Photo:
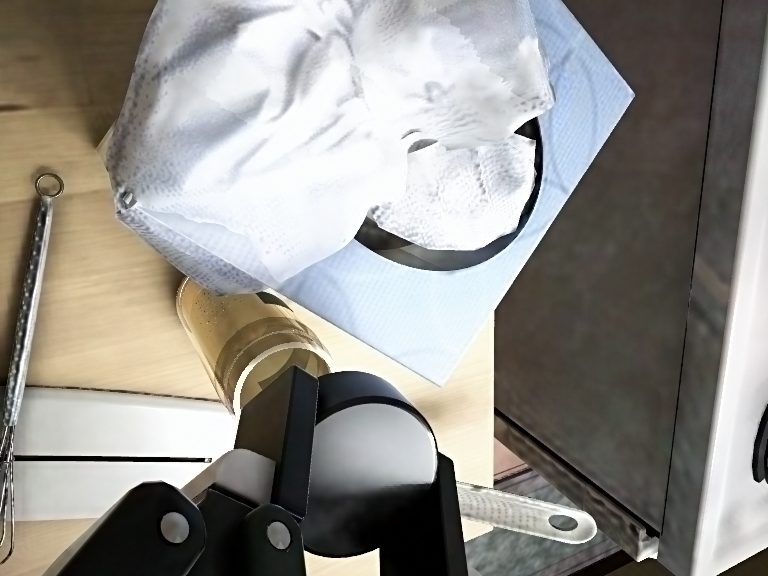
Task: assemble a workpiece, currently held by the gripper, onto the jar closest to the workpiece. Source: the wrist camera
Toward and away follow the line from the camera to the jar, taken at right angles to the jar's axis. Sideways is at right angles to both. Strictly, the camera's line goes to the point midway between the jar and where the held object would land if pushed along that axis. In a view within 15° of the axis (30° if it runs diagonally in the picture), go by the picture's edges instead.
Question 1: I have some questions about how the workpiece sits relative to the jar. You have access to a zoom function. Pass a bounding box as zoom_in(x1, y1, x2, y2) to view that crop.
zoom_in(120, 160, 480, 520)
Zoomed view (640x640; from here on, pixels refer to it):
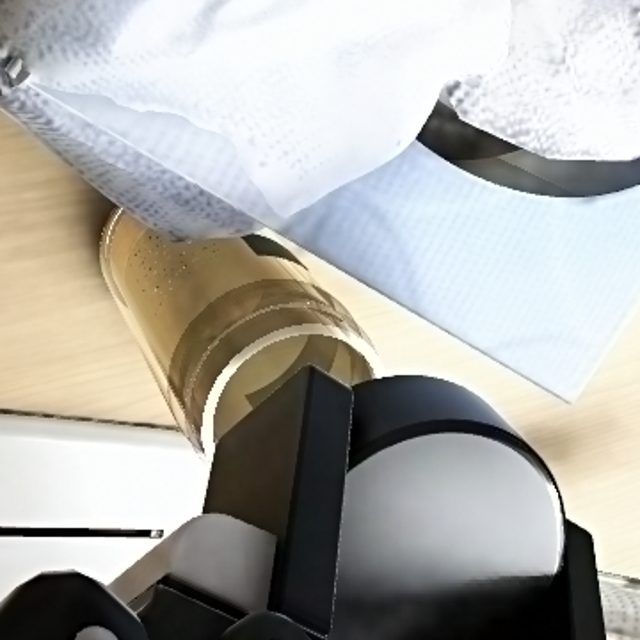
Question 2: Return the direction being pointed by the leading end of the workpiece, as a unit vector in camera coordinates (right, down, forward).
[-0.39, -0.24, 0.89]
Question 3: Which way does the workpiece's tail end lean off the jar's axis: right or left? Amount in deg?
1 degree left
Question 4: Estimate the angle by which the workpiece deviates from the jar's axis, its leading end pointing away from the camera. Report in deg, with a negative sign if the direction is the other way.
+4
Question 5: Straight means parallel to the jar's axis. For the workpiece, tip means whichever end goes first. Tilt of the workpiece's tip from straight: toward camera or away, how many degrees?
Away, 4°
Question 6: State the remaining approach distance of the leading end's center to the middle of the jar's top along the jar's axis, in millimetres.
52.3 mm
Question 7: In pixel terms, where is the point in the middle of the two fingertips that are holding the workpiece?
[412, 478]
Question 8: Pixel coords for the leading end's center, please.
[388, 511]
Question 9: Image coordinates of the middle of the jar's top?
[299, 415]
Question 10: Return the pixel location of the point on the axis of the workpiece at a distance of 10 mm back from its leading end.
[412, 546]
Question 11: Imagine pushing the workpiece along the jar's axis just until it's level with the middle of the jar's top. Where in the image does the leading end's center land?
[279, 366]
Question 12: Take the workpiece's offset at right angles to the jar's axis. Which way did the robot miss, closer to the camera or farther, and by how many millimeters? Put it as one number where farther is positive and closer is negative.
-10.9 mm
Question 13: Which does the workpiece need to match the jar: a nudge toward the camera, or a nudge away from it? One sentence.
It needs a nudge away from the camera.
